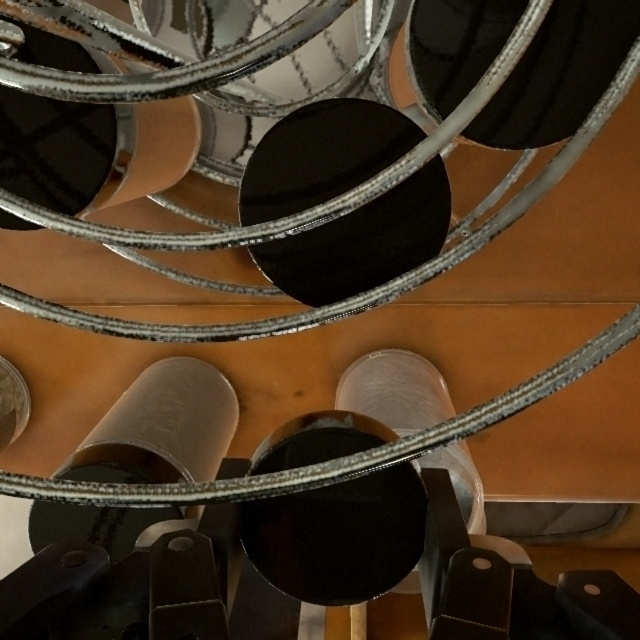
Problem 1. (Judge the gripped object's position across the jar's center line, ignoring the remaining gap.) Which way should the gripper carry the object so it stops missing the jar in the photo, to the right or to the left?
It should carry it to the right.

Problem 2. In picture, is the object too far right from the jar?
No

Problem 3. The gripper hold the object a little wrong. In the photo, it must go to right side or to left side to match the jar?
Right side

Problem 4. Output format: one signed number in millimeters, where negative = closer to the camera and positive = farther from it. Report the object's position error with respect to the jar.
-16.0

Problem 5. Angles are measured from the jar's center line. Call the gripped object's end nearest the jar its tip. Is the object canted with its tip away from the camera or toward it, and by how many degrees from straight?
Tip away from the camera, 5°
